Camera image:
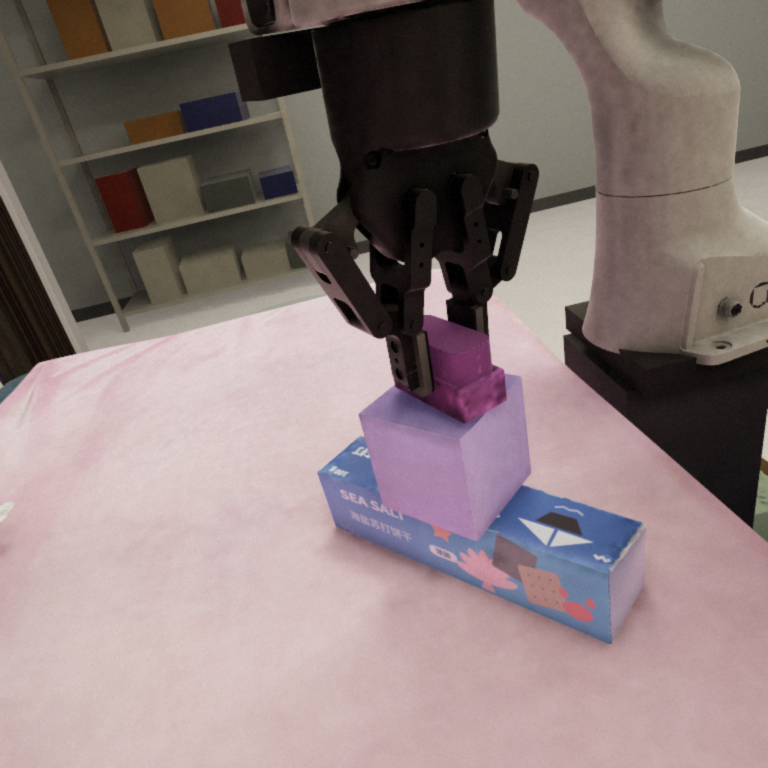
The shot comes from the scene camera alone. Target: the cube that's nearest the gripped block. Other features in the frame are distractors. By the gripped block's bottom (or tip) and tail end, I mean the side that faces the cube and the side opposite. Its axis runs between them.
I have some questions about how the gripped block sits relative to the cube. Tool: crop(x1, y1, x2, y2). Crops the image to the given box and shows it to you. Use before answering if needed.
crop(290, 140, 650, 500)
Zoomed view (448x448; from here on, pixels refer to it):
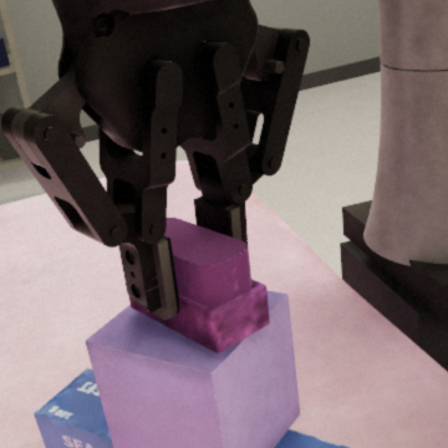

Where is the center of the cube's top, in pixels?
[187, 316]

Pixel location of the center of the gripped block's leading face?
[197, 314]

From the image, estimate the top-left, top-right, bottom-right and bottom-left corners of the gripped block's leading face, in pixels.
[129, 306], [179, 281], [271, 322], [218, 354]

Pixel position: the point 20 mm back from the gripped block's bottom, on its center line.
[191, 275]

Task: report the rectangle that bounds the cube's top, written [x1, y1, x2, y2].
[82, 272, 291, 372]

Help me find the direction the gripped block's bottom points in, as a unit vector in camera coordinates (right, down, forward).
[0.18, 0.86, 0.48]

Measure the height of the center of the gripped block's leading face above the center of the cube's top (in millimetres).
3

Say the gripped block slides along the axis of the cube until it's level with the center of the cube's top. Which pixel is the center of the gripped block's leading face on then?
[197, 319]

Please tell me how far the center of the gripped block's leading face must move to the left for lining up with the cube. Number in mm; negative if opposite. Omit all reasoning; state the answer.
+4

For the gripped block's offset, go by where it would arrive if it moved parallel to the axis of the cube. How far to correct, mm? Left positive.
4 mm

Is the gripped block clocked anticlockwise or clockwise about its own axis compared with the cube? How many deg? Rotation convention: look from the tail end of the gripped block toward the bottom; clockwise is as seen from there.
16.7 degrees clockwise

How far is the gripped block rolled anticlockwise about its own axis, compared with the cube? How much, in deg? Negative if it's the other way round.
-16.7

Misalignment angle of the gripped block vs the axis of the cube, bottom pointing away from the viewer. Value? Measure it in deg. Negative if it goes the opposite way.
+1.4

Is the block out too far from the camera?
No
